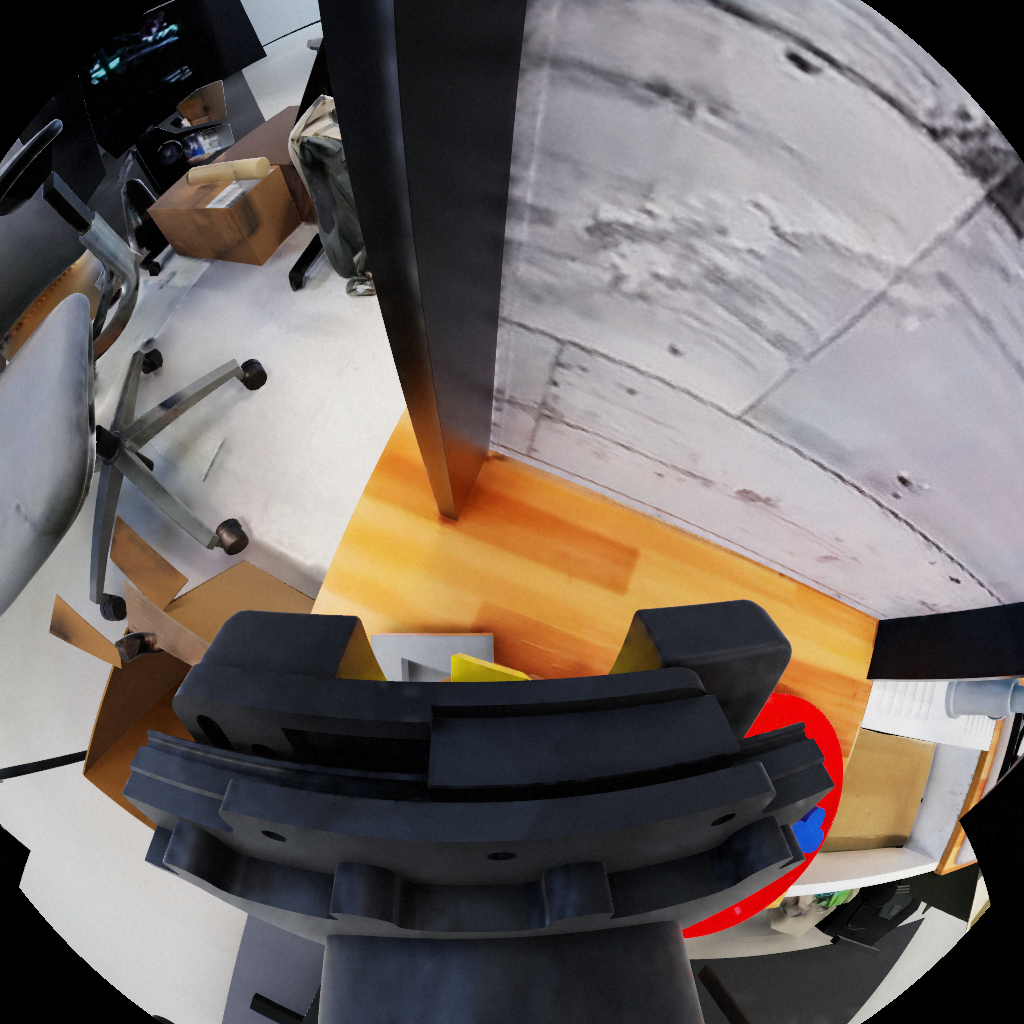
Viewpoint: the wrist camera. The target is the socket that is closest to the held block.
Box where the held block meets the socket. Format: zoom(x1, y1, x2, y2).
zoom(370, 570, 690, 890)
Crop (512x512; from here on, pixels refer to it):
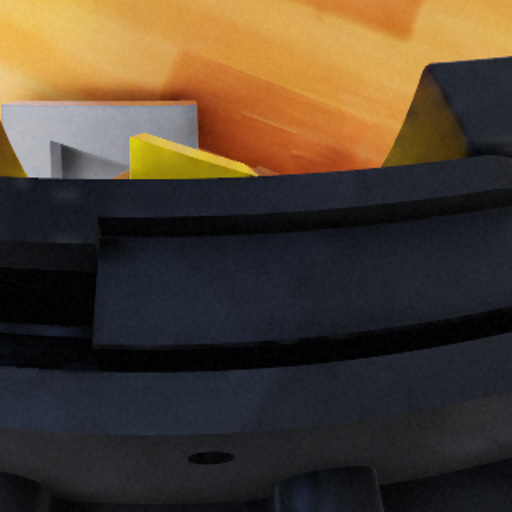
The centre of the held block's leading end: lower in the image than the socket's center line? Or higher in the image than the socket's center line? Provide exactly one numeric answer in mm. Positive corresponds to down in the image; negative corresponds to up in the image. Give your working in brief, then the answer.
Leading end at [196, 220], socket at [102, 222]
Gap along the axis ≈ 28.6 mm
Pushed straight in, it lands at [194, 199]
Its miss has a component of 24.9 px up in the image
Scale that way ≈ 3.12 px/mm
Offset = 24.9 / 3.12 = 8.0 mm
Answer: -8.0
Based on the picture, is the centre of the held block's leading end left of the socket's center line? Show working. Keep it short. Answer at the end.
Leading end at [196, 220], socket at [102, 222]
Gap along the axis ≈ 28.6 mm
Pushed straight in, it lands at [194, 199]
Its miss has a component of 92.7 px right
Scale that way ≈ 3.3 px/mm
Offset = 92.7 / 3.3 = 28.1 mm
Answer: no
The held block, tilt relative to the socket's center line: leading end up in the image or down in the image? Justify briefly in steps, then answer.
Leading end at [196, 220]
10 mm back along its center line: [197, 226]
If it were straight, that would be at [197, 229]
The difference has a component of 3.0 px up in the image
At about 3.79 px/mm, that's 3.0 / 3.79 = 0.8 mm
Its tail end leans asin(0.8 / 10) = 5° that way, so its leading end points down in the image
Answer: down
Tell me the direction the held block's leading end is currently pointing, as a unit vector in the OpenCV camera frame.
[-0.05, 0.30, 0.95]
